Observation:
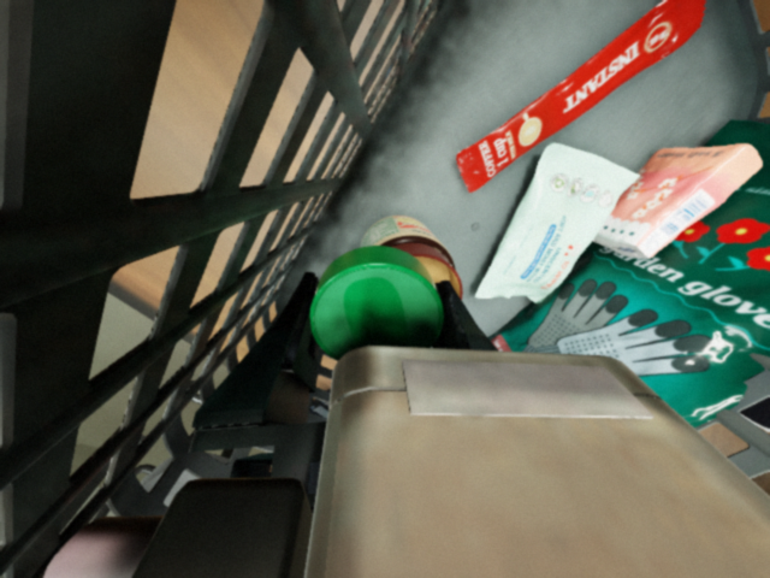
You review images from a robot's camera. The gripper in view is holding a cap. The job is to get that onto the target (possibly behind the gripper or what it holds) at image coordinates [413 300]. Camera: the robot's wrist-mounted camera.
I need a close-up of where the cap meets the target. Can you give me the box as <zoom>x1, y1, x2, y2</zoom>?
<zoom>160, 140, 480, 460</zoom>
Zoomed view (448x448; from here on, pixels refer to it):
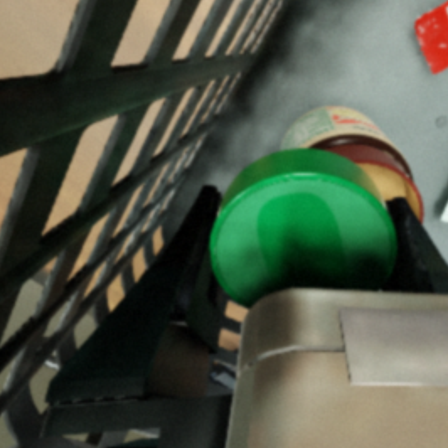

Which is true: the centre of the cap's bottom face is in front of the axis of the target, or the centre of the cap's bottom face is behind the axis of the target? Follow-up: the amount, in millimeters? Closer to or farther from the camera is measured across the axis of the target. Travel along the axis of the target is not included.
6.6 mm in front

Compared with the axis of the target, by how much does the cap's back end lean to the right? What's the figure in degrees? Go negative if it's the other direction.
-2

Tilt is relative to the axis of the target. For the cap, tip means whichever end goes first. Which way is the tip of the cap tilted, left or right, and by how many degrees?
Right, 2 degrees
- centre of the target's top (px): [354, 225]
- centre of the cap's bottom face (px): [303, 227]
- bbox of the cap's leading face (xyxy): [219, 148, 385, 288]
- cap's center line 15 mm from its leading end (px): [304, 249]
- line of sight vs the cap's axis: 33°
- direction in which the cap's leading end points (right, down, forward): [-0.05, -0.50, 0.86]
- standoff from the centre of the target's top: 2.8 mm
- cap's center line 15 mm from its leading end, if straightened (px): [305, 248]
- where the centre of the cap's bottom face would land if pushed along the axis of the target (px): [303, 223]
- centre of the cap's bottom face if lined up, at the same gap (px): [356, 229]
